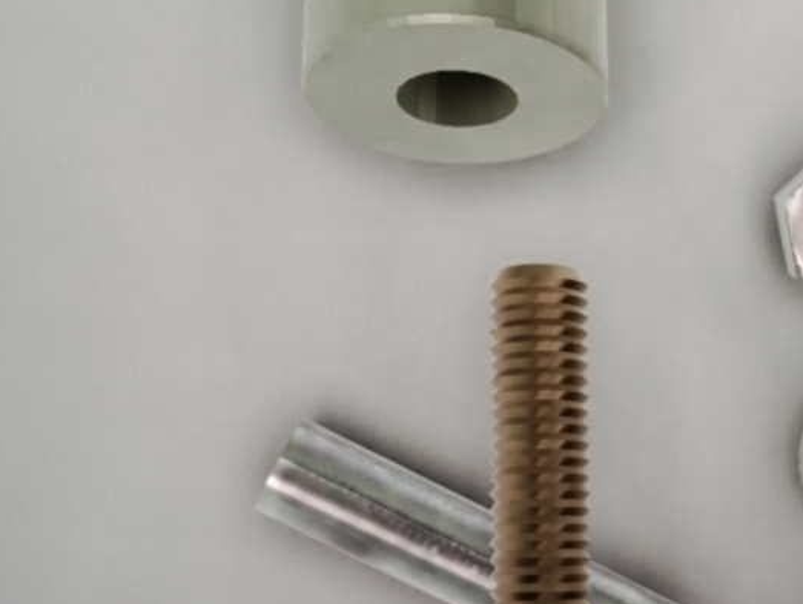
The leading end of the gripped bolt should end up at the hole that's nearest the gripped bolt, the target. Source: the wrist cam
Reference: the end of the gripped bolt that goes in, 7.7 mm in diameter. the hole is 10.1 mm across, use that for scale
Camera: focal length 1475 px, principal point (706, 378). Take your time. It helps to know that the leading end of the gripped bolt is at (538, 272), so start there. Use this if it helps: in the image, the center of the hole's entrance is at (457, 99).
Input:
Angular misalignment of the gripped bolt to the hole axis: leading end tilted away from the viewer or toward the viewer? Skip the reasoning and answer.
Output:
Toward

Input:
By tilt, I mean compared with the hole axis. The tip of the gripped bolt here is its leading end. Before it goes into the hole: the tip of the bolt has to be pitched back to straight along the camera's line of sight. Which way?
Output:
Away from the lens

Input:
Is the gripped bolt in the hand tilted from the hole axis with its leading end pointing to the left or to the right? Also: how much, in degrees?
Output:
0 degrees

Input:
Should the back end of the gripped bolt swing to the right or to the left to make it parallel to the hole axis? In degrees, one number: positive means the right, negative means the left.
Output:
0

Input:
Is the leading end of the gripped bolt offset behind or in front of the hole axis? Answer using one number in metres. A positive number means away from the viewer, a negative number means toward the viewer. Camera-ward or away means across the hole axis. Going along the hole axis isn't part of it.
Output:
-0.0034

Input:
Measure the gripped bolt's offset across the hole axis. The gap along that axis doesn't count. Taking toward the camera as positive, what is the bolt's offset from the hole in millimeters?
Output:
3.4 mm

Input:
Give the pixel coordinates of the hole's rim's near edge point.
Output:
(455, 70)

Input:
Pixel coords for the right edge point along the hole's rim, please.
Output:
(518, 101)

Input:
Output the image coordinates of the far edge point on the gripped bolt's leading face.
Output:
(537, 283)

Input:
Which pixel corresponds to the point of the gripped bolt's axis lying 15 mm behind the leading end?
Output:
(540, 462)

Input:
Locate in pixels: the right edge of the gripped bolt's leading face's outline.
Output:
(588, 273)

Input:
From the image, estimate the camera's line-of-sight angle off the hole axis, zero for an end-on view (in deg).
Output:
63

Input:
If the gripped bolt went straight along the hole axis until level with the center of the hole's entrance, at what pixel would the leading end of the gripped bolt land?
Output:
(537, 82)
